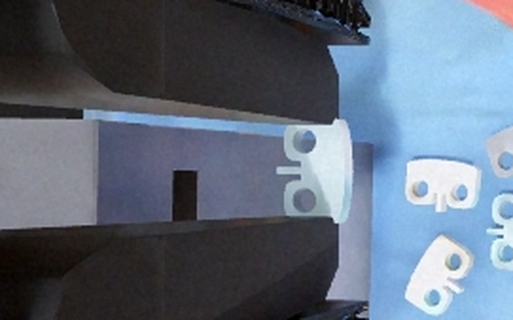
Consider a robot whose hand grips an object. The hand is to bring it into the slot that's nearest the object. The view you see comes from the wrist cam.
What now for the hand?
Tilt the object's back end 6 degrees nearer to the camera, pivoting on its leading end. Shift the object 11 mm toward the bottom of the picture and 8 mm further from the camera. Then slide it straight in.
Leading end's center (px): (281, 170)
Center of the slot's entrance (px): (184, 228)
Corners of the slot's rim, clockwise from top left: (173, 170), (197, 170), (195, 284), (170, 287)
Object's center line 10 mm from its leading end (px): (336, 170)
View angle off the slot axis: 52 degrees
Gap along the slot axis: 25 mm
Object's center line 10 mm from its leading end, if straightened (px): (332, 171)
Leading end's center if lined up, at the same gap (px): (304, 232)
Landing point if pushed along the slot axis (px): (157, 167)
